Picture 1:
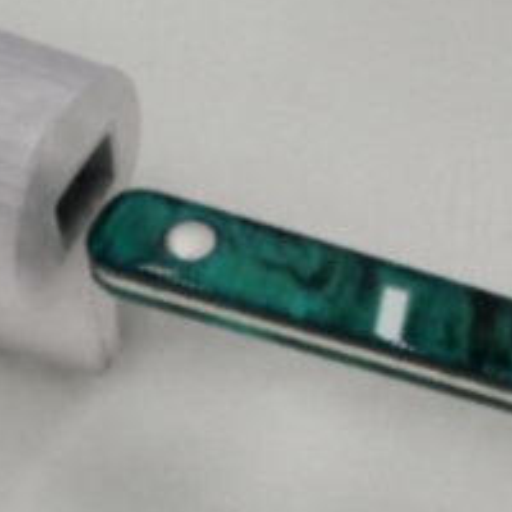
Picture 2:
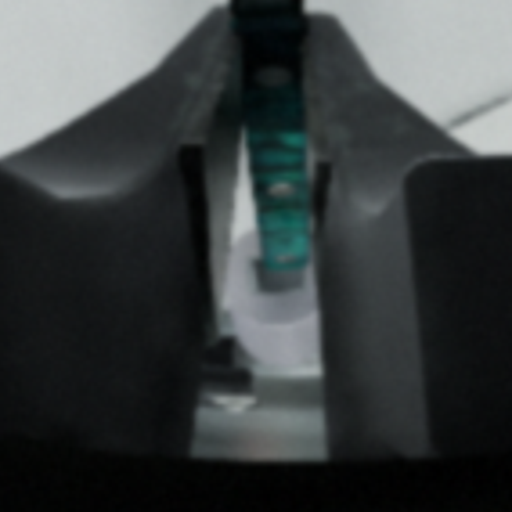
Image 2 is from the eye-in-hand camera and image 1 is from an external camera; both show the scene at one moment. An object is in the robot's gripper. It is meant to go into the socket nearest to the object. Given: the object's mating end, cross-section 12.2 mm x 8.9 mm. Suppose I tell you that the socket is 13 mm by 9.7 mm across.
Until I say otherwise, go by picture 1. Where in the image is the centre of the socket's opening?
[87, 191]
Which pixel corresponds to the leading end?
[98, 232]
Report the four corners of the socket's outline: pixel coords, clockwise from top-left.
[109, 129], [114, 180], [64, 255], [53, 205]
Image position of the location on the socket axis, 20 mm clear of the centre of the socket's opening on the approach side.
[246, 242]
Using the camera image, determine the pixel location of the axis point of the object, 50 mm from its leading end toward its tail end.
[481, 348]
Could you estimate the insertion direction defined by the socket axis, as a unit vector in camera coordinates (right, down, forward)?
[-0.95, -0.31, -0.07]
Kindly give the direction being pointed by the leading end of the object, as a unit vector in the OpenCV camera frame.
[-0.95, -0.29, -0.04]
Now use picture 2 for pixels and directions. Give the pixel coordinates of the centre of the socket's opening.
[276, 274]
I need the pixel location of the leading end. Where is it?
[285, 257]
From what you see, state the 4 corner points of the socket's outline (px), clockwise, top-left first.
[251, 259], [300, 256], [302, 289], [253, 292]
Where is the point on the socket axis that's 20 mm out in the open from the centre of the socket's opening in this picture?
[273, 247]
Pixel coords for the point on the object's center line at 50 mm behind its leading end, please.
[279, 184]
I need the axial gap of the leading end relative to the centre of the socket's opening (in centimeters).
0.23 cm
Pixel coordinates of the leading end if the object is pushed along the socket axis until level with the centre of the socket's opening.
[286, 260]
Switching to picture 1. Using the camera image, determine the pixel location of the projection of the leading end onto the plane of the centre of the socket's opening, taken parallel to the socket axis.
[80, 226]
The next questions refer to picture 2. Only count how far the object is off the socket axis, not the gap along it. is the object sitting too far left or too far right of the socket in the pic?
too far right
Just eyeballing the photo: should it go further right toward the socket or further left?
It should go further left.
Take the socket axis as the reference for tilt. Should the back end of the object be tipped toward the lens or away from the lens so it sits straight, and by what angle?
Away from the lens, 2°
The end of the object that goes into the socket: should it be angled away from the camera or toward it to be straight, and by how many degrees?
Toward the camera, 2°
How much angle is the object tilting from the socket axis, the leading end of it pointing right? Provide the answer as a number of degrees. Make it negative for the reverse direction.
-1
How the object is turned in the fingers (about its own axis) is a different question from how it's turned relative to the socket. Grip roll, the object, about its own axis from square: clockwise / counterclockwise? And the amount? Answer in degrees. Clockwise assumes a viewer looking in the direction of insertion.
counterclockwise, 5°
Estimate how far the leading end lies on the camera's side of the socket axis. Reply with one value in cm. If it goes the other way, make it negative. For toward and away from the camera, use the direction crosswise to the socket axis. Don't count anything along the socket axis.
-0.37
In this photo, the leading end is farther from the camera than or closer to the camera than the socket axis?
farther
